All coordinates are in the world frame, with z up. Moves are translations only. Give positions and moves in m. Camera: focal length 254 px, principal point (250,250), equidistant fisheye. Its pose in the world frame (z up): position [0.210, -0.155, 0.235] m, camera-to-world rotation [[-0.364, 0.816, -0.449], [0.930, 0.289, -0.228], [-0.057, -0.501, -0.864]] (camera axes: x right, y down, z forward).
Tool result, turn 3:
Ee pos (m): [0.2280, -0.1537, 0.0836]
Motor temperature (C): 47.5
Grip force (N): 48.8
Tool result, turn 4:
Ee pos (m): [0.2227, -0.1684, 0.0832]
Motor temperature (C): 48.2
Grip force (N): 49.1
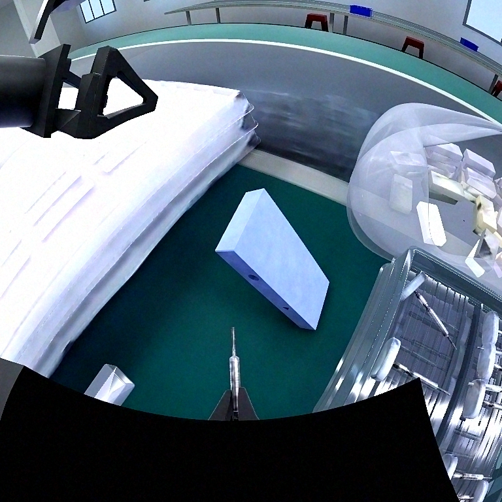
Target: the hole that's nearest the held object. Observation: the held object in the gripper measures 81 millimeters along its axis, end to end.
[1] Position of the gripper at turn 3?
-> [0.2280, -0.1537, 0.0836]
